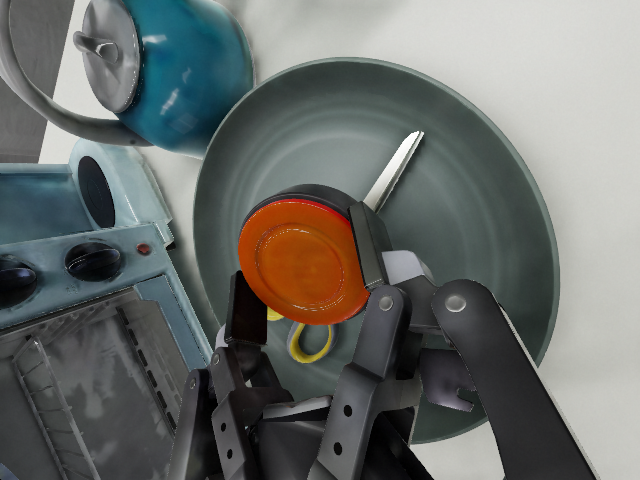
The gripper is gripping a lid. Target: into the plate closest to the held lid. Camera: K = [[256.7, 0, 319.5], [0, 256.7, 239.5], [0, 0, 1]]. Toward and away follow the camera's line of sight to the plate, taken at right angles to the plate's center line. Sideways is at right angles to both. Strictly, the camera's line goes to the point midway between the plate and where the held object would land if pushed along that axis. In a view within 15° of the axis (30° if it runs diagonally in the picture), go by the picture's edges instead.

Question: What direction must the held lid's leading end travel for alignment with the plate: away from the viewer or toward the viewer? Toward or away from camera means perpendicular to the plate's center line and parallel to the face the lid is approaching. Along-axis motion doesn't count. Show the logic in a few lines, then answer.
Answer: Leading end at [315, 249], plate at [310, 273]
Gap along the axis ≈ 19.2 mm
Pushed straight in, it lands at [331, 241]
Its miss has a component of 33.9 px toward the viewer
Scale that way ≈ 1.28 px/mm
Offset = 33.9 / 1.28 = 26.5 mm
=> away

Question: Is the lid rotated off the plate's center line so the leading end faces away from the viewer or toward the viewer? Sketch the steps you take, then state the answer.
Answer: Leading end at [315, 249]
20 mm back along its center line: [303, 266]
If it were straight, that would be at [294, 259]
The difference has a component of 2.6 px toward the viewer
At about 1.59 px/mm, that's 2.6 / 1.59 = 1.6 mm
Its tail end leans asin(1.6 / 20) = 5° that way, so its leading end points away from the viewer
=> away

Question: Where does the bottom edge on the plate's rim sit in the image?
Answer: [402, 442]

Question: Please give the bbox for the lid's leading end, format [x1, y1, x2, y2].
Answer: [256, 183, 383, 303]

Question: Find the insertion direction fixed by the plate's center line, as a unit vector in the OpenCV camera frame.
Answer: [0.50, -0.22, 0.84]

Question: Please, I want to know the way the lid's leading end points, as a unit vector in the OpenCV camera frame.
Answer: [0.30, -0.40, 0.87]

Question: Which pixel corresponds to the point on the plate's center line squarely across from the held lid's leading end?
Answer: [293, 283]
